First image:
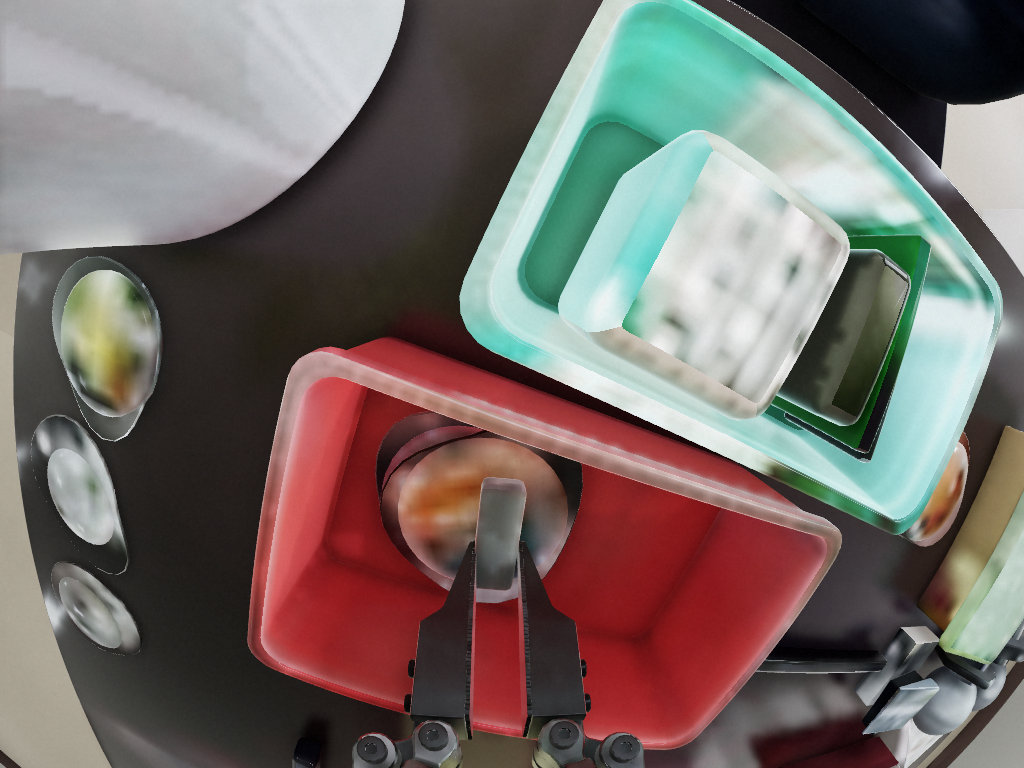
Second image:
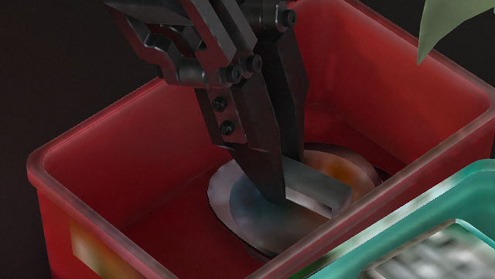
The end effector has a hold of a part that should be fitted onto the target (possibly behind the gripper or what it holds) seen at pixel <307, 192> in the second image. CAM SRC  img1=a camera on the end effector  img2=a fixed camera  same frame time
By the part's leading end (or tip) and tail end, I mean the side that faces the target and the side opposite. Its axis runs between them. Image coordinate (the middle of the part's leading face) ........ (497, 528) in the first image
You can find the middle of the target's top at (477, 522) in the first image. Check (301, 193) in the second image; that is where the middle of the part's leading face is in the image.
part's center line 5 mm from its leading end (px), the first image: (497, 537)
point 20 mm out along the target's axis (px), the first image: (476, 557)
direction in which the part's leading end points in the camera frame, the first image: [-0.05, -0.22, 0.98]
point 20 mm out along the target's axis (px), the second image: (308, 152)
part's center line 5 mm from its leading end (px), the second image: (302, 183)
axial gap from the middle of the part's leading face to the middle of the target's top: 5 mm
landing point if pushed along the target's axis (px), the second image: (301, 203)
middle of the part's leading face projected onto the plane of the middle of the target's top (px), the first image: (496, 520)
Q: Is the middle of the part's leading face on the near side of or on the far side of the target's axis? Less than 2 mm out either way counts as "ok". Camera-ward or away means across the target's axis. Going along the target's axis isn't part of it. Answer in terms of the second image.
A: near side
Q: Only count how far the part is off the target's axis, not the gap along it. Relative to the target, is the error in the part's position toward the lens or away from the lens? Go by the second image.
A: Toward the lens
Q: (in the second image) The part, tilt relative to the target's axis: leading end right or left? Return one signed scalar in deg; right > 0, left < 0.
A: -1
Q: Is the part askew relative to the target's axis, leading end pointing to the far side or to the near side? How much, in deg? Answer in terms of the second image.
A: 1° to the far side
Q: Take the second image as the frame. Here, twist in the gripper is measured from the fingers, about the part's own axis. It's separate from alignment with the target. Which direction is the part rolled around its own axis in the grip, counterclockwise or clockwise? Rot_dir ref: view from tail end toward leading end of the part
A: clockwise
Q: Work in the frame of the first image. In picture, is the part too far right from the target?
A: Yes
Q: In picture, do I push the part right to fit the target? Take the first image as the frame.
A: No
